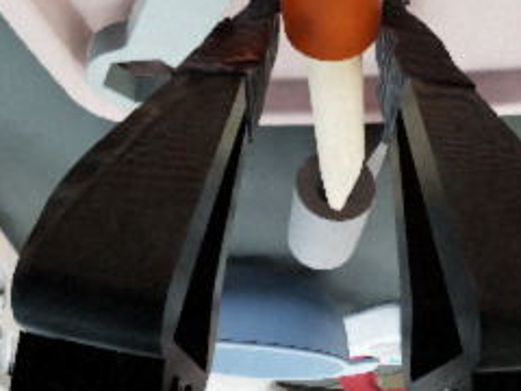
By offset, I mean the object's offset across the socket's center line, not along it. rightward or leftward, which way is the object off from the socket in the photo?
rightward
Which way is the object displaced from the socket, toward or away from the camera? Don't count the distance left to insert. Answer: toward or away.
toward
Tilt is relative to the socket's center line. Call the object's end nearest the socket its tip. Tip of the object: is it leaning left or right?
Right.
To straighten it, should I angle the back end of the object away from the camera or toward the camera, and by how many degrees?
Away from the camera, 3 degrees
